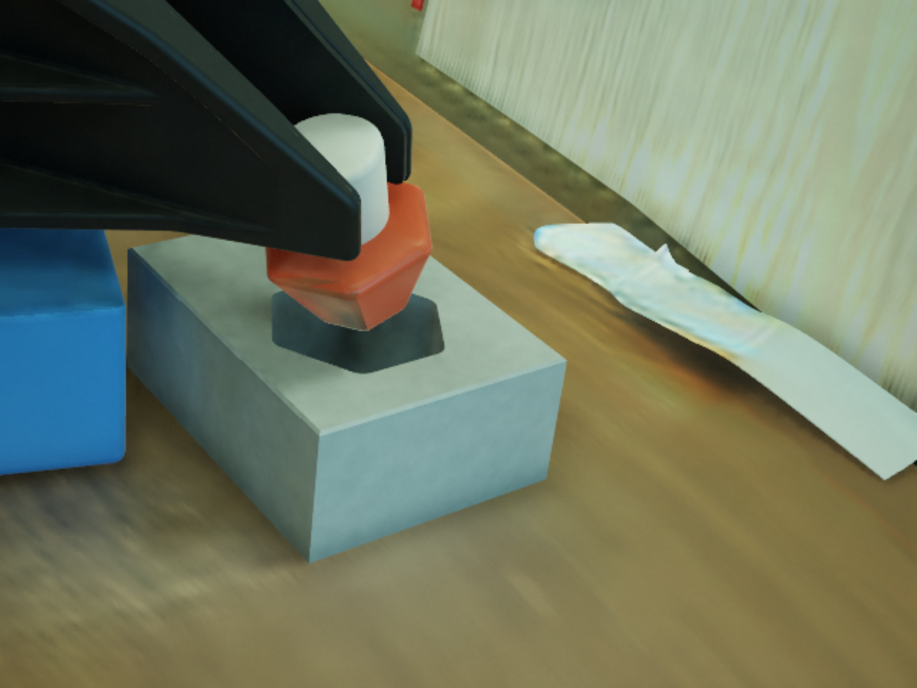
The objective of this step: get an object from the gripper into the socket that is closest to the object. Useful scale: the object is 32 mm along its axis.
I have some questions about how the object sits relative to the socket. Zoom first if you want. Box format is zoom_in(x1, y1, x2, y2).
zoom_in(120, 40, 540, 460)
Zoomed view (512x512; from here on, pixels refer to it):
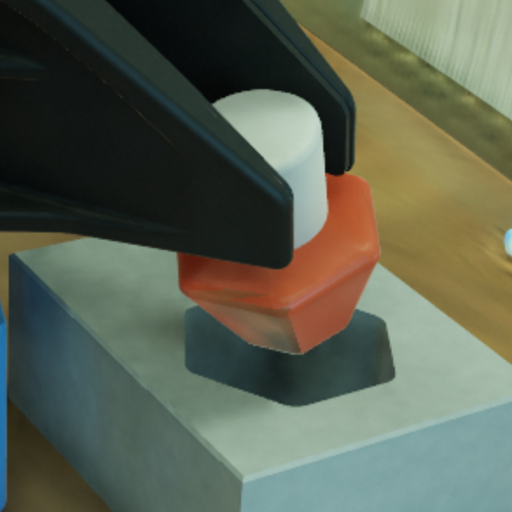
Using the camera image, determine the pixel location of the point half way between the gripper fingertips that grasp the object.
[323, 177]
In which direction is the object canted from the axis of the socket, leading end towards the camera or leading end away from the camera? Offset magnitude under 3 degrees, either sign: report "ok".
Away
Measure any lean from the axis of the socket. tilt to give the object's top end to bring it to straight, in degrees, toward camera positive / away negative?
-16°
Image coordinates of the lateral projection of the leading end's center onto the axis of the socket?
[291, 314]
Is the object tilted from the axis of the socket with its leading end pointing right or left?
Right
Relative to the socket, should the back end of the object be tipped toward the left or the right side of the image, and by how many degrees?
Toward the right side, 14 degrees
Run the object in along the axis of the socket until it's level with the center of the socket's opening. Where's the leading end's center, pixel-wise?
[293, 345]
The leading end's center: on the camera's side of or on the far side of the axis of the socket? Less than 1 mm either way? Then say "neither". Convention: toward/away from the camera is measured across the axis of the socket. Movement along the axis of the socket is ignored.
neither
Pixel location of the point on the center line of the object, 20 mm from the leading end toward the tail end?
[268, 204]
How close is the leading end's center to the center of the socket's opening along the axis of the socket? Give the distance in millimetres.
4.6 mm
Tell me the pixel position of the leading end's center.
[295, 315]
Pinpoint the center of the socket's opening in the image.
[288, 343]
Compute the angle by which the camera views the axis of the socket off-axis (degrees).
59
